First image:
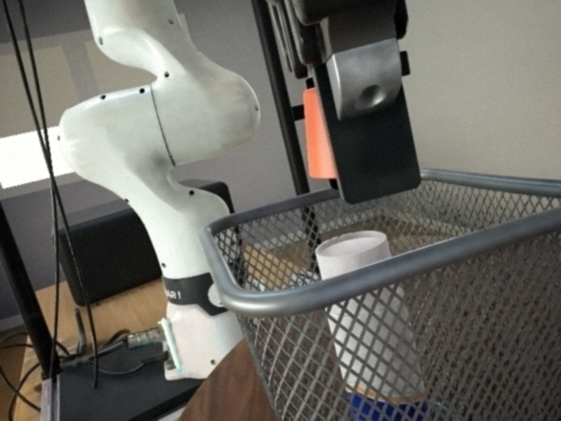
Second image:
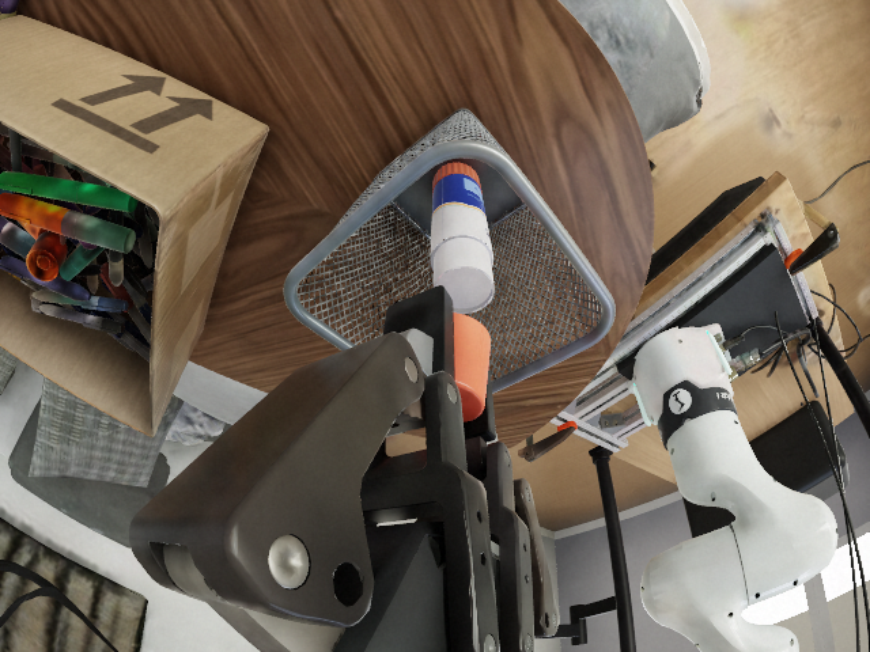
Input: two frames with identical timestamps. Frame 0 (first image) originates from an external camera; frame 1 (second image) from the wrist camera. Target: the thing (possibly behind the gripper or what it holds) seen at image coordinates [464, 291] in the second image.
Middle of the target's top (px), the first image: (350,243)
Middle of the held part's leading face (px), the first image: (352,172)
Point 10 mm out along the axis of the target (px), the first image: (343,213)
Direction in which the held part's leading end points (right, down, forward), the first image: [0.10, 0.98, 0.18]
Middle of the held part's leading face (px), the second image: (451,338)
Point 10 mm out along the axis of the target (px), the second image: (465,309)
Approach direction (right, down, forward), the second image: [0.02, -0.70, 0.72]
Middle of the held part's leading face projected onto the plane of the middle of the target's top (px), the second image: (450,297)
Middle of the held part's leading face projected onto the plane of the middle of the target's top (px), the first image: (367,238)
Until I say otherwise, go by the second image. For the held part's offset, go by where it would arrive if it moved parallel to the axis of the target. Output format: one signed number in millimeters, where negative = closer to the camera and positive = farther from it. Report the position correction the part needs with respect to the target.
-2.6
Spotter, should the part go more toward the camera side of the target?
Yes
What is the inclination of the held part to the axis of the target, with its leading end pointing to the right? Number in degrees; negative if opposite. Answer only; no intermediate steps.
7.8
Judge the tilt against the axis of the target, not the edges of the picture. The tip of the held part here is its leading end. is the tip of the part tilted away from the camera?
no
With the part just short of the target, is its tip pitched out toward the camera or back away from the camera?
Out toward the camera
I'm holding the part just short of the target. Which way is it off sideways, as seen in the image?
Left.
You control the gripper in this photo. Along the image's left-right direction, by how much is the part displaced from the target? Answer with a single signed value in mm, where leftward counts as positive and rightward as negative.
+5.1 mm
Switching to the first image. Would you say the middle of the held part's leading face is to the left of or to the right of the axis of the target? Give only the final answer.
Right
